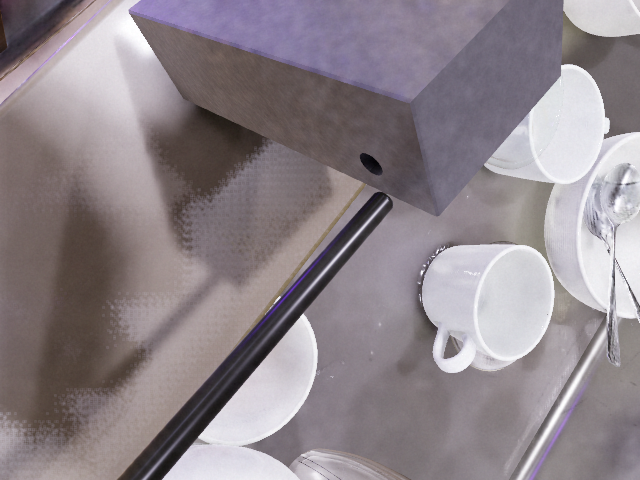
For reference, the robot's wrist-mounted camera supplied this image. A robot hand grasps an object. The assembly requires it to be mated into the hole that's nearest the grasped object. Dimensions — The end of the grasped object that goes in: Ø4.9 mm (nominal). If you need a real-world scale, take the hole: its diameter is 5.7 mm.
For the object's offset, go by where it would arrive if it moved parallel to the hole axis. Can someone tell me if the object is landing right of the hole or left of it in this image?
It's landing right of it.
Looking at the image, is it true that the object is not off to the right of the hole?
No
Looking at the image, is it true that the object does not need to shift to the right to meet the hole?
Yes
